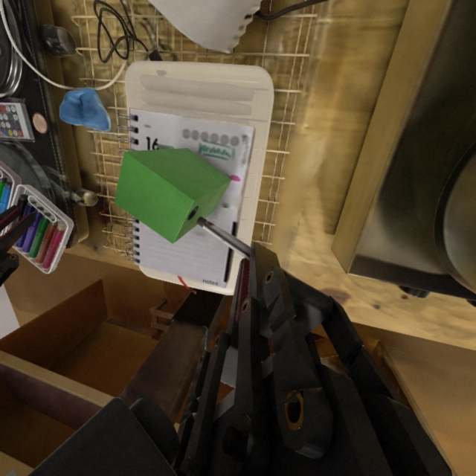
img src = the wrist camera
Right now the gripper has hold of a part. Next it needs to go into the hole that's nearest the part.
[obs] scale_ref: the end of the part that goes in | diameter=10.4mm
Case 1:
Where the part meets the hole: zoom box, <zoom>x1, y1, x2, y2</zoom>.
<zoom>160, 170, 260, 270</zoom>
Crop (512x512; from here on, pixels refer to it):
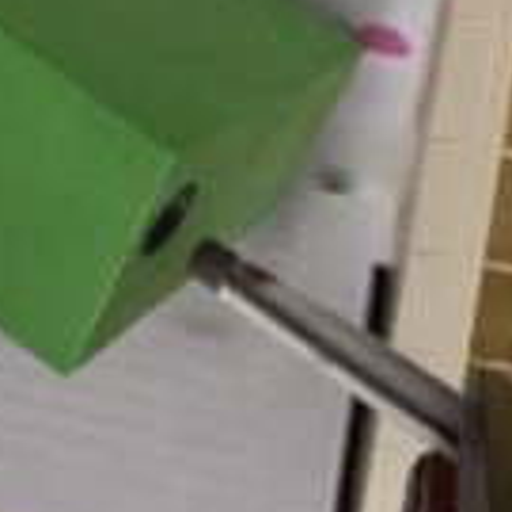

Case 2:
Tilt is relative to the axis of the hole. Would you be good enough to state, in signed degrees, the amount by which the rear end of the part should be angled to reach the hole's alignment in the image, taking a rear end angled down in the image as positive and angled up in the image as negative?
+2°

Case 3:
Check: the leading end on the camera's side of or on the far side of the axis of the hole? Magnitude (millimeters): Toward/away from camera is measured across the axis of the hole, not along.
Unclear from this view: somewhere between 1.0 mm to the far side and 12.0 mm to the far side. I'd look again from closer, or from another side.
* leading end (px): (196, 253)
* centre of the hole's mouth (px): (169, 220)
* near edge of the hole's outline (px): (161, 214)
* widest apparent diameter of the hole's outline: 78 px
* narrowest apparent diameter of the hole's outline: 19 px
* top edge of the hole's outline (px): (192, 188)
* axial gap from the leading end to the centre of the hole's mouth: 5.5 mm
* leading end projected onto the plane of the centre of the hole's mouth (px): (170, 234)
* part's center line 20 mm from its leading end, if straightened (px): (292, 321)
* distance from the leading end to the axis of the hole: 6.3 mm
